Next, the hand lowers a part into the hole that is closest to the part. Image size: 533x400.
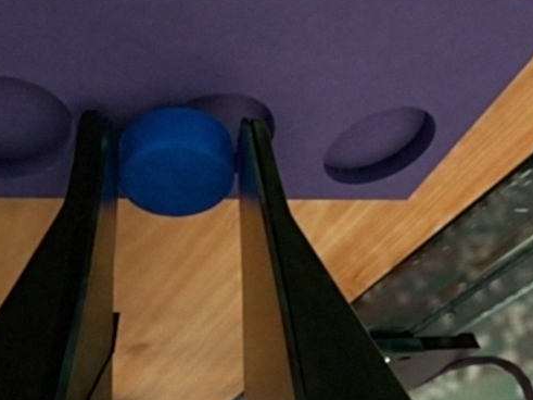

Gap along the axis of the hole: 3.4 mm
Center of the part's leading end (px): (176, 149)
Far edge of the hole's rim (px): (220, 178)
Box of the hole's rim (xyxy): [147, 93, 274, 182]
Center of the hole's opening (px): (212, 141)
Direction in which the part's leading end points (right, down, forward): [-0.03, -0.69, 0.73]
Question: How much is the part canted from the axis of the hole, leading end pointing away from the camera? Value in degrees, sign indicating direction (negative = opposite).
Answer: 5
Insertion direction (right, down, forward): [-0.19, -0.72, 0.66]
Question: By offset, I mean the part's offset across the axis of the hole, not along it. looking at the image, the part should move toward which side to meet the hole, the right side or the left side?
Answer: the right side
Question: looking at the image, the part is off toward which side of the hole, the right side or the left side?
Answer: the left side
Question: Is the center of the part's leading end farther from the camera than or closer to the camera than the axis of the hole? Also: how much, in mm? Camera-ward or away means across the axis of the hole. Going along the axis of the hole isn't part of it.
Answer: 4.3 mm closer
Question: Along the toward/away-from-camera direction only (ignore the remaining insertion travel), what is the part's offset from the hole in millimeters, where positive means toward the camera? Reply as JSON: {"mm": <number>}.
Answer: {"mm": 4.3}
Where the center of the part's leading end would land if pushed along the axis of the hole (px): (174, 140)
